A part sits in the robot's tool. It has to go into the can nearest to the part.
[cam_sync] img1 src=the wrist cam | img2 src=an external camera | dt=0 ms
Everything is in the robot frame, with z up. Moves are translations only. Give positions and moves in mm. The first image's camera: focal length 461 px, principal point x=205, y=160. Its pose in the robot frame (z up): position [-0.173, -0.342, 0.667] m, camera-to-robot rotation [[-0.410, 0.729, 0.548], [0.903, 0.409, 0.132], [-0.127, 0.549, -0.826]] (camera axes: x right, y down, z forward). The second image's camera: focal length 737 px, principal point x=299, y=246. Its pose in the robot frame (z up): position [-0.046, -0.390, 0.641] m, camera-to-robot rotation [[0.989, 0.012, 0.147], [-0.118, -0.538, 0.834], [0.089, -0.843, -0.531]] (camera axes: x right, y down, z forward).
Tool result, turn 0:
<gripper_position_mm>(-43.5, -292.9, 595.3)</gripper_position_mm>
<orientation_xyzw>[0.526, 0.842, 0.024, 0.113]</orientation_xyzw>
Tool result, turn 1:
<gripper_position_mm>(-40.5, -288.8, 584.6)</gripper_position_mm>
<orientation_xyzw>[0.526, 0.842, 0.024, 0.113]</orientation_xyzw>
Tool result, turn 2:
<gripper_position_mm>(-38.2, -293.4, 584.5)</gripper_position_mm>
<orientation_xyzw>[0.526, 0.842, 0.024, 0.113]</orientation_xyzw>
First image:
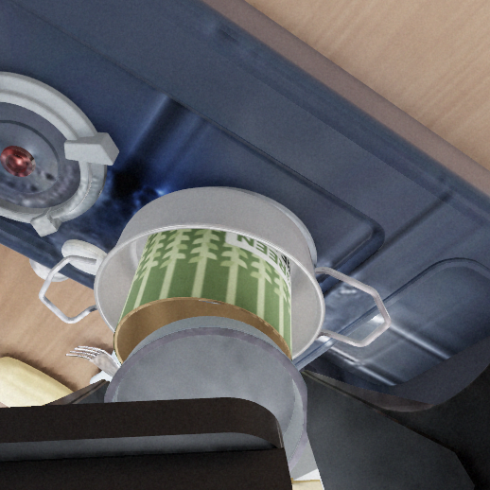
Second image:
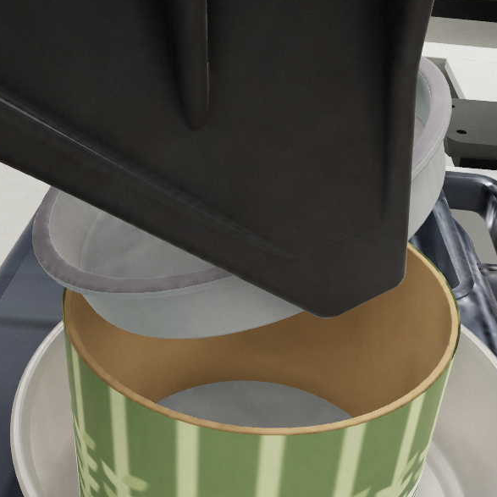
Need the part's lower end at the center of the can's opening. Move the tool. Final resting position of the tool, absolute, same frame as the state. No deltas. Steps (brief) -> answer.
Now at (-38.2, -293.4, 584.5)
Move by (1.9, -3.3, -14.2)
x: -38.2 + 1.9 = -36.3
y: -293.4 - 3.3 = -296.7
z: 584.5 - 14.2 = 570.3
Answer: (-36.3, -296.7, 570.3)
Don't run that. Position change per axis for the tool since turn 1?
(2.3, -4.6, -0.1)
